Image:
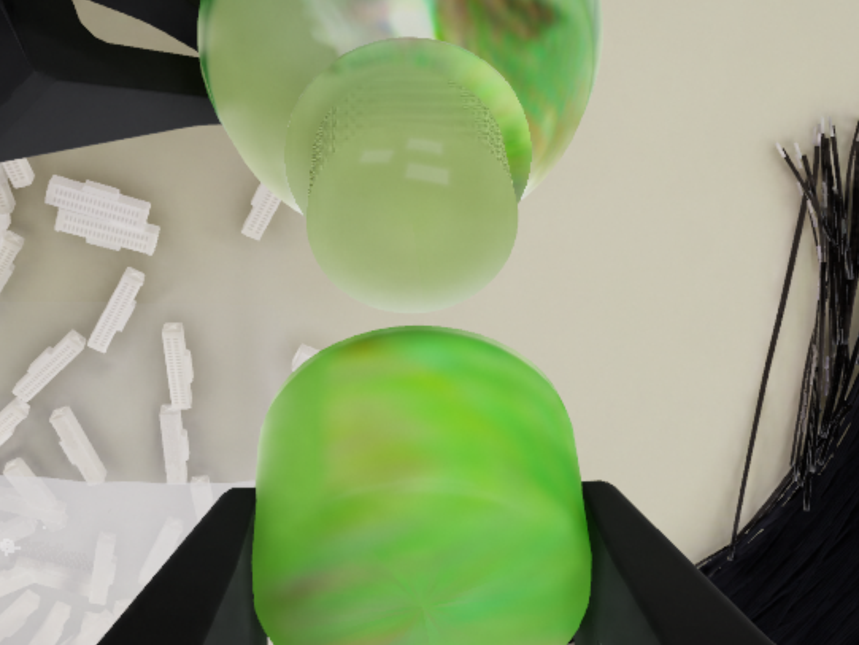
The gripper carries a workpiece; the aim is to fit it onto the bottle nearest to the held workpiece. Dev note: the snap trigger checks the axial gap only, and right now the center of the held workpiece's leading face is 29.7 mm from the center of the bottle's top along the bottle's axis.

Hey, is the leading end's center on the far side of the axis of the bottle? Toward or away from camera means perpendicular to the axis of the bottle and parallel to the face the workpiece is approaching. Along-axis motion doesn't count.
Yes
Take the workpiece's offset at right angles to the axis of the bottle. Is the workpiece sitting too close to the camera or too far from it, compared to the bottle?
Too far
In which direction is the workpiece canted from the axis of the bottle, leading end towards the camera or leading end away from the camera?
Towards
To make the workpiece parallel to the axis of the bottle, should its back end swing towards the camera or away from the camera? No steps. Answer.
Towards
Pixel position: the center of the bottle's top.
(412, 223)
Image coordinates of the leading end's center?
(415, 442)
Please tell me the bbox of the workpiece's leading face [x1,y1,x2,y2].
[260, 323, 571, 545]
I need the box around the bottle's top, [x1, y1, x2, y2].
[306, 126, 518, 313]
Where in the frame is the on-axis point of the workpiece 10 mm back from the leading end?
(418, 522)
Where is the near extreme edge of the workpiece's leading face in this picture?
(410, 322)
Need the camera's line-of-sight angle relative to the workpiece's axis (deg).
45
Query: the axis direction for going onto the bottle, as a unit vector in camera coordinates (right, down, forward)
[-0.01, -0.49, 0.87]
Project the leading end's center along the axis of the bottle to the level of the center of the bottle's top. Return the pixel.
(410, 284)
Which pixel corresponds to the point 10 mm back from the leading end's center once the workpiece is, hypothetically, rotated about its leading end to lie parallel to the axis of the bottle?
(418, 512)
